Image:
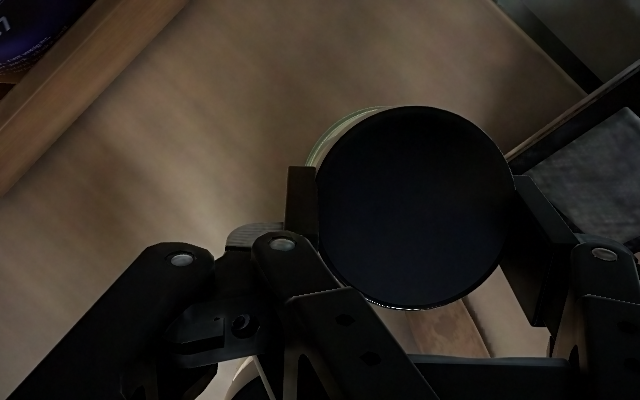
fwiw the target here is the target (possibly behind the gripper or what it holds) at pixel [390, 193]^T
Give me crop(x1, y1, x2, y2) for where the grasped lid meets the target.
crop(140, 10, 520, 390)
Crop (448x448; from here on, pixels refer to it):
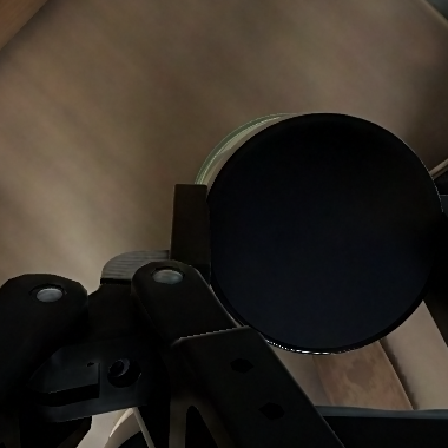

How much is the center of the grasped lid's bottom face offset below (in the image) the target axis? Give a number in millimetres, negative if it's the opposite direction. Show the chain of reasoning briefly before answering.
Leading end at (313, 228), target at (295, 216)
Gap along the axis ≈ 6.5 mm
Pushed straight on, it lands at (309, 227)
Its miss has a component of 11.1 px down in the image
Scale that way ≈ 4.37 px/mm
Offset = 11.1 / 4.37 = 2.5 mm
Final answer: 2.5

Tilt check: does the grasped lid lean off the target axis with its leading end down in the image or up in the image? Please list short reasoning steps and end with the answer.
Leading end at (313, 228)
10 mm back along its center line: (321, 235)
If it were straight, that would be at (321, 230)
The difference has a component of 4.5 px down in the image
At about 4.82 px/mm, that's 4.5 / 4.82 = 0.9 mm
Its back end leans asin(0.9 / 10) = 5° that way, so its leading end points up in the image
Final answer: up
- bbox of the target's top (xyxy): [196, 116, 394, 314]
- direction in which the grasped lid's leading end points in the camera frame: [-0.03, -0.14, 0.99]
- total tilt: 5°
